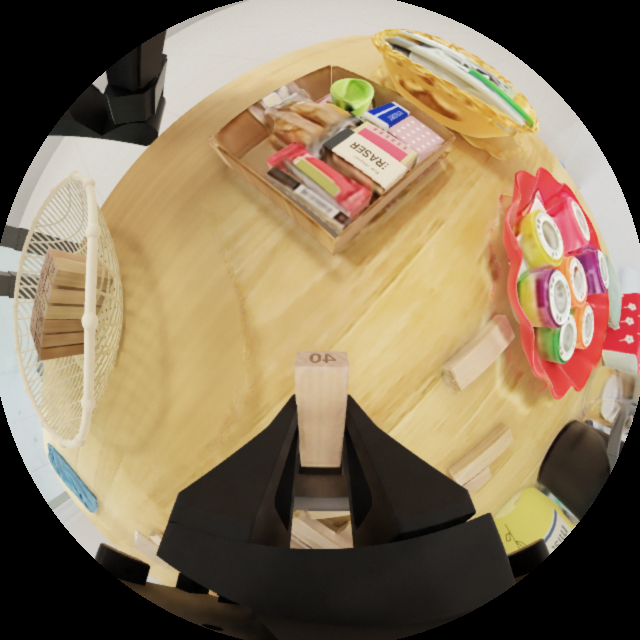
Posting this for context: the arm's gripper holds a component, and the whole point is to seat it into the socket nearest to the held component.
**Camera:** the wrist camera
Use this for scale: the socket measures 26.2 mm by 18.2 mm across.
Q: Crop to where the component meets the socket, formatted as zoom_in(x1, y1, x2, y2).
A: zoom_in(270, 340, 420, 490)
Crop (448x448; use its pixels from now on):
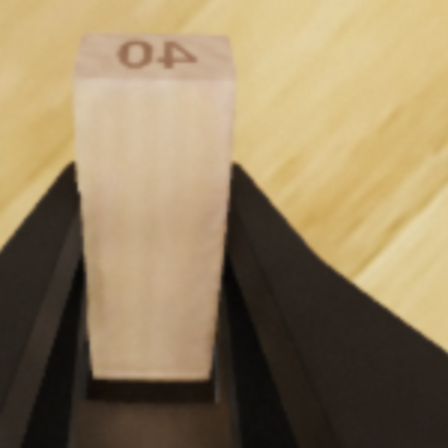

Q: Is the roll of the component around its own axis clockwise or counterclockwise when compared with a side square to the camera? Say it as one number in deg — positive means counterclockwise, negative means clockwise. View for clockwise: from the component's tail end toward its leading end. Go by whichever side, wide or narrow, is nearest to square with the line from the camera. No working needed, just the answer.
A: 0

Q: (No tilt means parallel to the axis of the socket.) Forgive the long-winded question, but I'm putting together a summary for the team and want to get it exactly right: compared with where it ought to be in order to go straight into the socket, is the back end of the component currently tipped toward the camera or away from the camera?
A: Away

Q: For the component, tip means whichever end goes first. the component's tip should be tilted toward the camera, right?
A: no

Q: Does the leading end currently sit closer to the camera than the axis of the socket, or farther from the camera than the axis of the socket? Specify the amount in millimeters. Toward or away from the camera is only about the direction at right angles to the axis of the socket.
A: 0.1 mm farther

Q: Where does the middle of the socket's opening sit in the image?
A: (150, 363)

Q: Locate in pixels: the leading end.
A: (151, 354)

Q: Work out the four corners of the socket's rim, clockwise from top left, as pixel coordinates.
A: (87, 324), (216, 326), (220, 403), (79, 400)

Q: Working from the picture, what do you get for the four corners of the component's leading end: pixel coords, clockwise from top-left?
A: (97, 326), (206, 328), (209, 381), (92, 379)

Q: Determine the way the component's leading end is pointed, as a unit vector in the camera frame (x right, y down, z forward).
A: [-0.01, 0.95, 0.31]

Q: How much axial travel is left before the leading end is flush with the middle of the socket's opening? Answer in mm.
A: 3.8 mm

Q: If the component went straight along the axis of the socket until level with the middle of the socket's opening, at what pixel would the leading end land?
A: (151, 363)
